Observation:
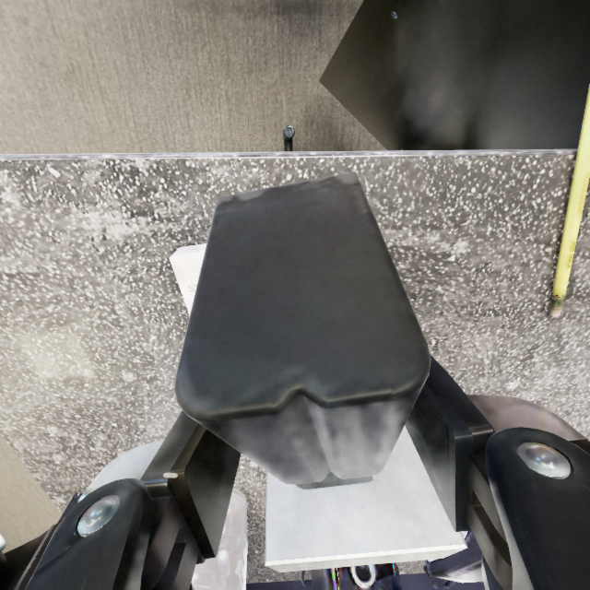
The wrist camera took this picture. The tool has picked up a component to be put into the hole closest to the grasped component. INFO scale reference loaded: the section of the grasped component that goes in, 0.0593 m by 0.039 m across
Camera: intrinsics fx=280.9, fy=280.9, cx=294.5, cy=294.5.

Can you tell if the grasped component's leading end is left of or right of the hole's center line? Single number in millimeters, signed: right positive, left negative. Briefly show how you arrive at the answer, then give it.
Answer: Leading end at [321, 391], hole at [327, 416]
Gap along the axis ≈ 39.8 mm
Pushed straight in, it lands at [325, 432]
Its miss has a component of 3.0 px left
Scale that way ≈ 2.02 px/mm
Offset = 3.0 / 2.02 = 1.5 mm
Answer: -1.5
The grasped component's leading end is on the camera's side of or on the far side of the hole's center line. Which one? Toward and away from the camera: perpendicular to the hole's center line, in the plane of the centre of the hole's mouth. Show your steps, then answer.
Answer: Leading end at [321, 391], hole at [327, 416]
Gap along the axis ≈ 39.8 mm
Pushed straight in, it lands at [325, 432]
Its miss has a component of 15.6 px towards the camera
Scale that way ≈ 2.06 px/mm
Offset = 15.6 / 2.06 = 7.6 mm
Answer: Camera's side
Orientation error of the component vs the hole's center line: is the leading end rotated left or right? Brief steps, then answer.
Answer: Leading end at [321, 391]
50 mm back along its center line: [304, 318]
If it were straight, that would be at [311, 299]
The difference has a component of 7.7 px left
At about 3.8 px/mm, that's 7.7 / 3.8 = 2.0 mm
Its tail end leans asin(2.0 / 50) = 2° that way, so its leading end points right
Answer: Right
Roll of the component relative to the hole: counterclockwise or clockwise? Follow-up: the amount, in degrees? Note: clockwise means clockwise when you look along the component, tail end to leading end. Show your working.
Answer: Across its leading end, its midline runs from [272, 397] to [371, 385]
Matched to the hole, that would run from [272, 398] to [371, 385]
So it's rolled about 1° clockwise
Answer: Clockwise, 1°
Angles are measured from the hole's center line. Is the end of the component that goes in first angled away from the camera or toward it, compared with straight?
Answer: away
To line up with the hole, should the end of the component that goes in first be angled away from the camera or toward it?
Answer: toward
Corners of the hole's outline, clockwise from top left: [286, 369], [353, 361], [383, 481], [290, 491]
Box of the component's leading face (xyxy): [272, 322, 392, 486]
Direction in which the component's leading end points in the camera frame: [0.15, 0.63, 0.76]
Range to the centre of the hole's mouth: 15.6 cm
